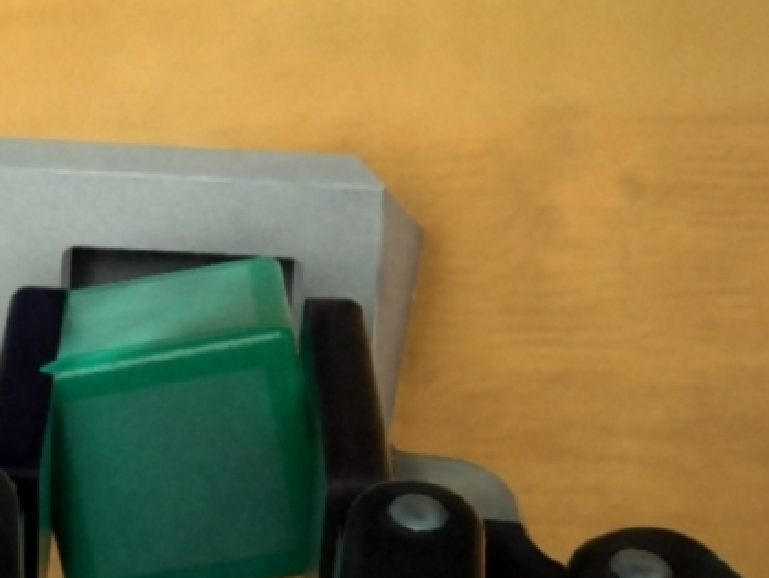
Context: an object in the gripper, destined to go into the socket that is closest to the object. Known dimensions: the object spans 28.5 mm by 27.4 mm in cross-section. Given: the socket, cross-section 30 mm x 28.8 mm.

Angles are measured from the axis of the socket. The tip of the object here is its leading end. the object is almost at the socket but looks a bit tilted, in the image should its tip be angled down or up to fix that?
its tip should be angled down.
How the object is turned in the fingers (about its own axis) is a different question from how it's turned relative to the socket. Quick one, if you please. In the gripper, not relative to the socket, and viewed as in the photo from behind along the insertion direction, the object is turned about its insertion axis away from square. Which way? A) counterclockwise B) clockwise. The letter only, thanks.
A
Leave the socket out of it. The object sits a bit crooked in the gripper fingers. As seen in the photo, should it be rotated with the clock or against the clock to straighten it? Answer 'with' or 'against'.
with
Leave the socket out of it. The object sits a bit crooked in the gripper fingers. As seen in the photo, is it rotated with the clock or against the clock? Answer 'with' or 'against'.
against
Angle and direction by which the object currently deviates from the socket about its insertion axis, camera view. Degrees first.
14° counterclockwise
